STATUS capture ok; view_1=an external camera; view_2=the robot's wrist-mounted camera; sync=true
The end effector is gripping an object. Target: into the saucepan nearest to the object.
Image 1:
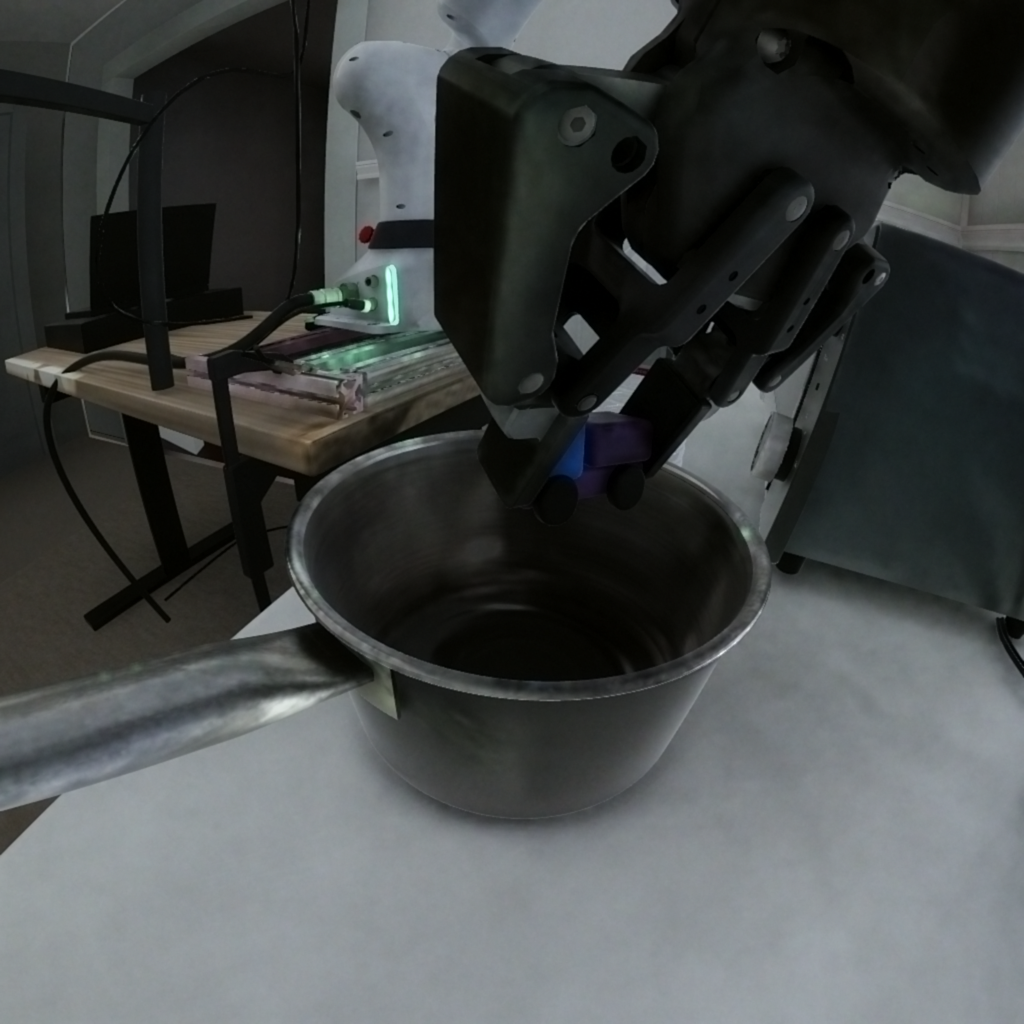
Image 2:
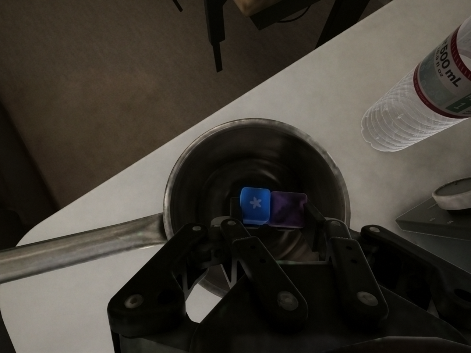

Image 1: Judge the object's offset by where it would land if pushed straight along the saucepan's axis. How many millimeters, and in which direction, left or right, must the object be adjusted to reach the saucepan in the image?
11.6 mm, left
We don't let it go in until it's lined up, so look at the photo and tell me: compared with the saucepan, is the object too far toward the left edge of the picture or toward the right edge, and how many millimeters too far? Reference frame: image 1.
Toward the right edge, 11.6 mm
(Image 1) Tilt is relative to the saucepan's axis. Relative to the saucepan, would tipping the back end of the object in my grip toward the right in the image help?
Yes
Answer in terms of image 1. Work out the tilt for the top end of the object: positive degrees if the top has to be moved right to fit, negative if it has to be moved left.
+3°
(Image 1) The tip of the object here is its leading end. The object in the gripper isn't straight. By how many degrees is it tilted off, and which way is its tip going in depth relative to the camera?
9°, tip toward the camera
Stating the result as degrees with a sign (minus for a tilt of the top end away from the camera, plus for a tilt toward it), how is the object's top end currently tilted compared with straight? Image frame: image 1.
-9°
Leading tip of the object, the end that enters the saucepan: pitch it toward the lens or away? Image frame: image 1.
Away
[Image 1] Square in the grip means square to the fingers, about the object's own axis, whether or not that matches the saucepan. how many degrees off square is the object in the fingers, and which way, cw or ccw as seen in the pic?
4° cw
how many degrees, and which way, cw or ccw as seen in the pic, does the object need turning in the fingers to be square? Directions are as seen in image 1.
4° ccw
